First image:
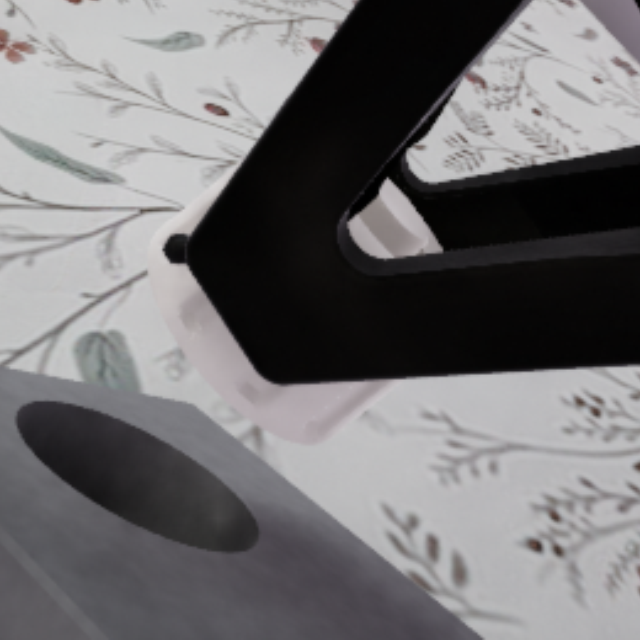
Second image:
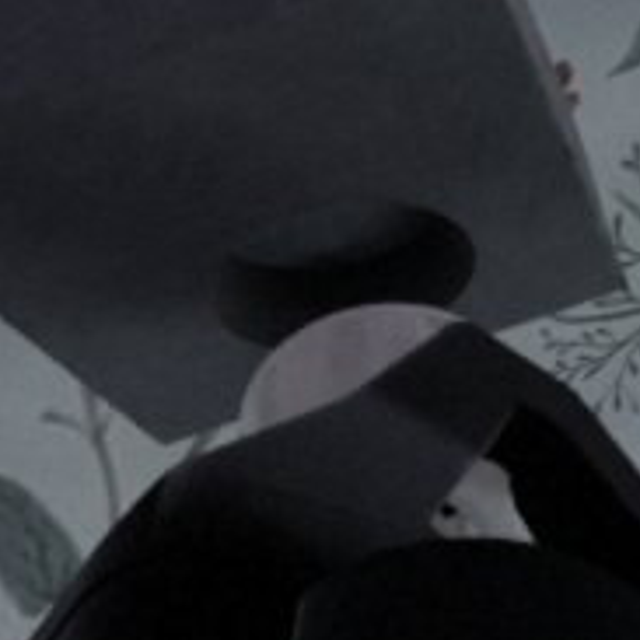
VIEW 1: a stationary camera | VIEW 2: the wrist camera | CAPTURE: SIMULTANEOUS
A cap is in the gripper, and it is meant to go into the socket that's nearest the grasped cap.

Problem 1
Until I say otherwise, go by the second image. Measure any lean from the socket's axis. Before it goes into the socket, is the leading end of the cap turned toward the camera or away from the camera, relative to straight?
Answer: away
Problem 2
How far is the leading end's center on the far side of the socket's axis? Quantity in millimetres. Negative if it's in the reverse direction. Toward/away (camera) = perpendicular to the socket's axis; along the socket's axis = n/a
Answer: -4.3
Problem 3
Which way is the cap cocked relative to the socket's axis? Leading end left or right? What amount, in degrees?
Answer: Right, 1.9°
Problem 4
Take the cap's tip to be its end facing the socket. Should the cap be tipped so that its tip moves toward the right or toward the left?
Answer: Its tip should move toward the left.
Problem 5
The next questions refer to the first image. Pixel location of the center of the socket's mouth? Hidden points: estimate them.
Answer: (142, 472)
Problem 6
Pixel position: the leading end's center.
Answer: (250, 329)
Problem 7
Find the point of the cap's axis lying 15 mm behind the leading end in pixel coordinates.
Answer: (356, 242)
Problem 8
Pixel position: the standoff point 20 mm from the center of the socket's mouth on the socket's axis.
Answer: (240, 311)
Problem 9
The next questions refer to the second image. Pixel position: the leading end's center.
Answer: (384, 422)
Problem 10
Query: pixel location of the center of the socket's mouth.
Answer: (344, 282)
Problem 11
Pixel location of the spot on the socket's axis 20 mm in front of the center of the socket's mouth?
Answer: (377, 448)
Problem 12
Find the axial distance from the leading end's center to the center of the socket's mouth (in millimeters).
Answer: 19.5 mm
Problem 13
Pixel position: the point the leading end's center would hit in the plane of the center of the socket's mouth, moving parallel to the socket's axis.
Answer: (351, 259)
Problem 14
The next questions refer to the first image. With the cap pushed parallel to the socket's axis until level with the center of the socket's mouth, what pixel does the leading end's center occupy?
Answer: (151, 492)
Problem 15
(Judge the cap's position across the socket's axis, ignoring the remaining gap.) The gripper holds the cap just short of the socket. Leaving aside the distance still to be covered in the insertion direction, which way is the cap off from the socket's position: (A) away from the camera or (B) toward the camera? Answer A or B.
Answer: B
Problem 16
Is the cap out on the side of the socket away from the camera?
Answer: No
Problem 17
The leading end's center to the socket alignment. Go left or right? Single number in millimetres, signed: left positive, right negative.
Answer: 1.9
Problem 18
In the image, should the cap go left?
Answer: Yes
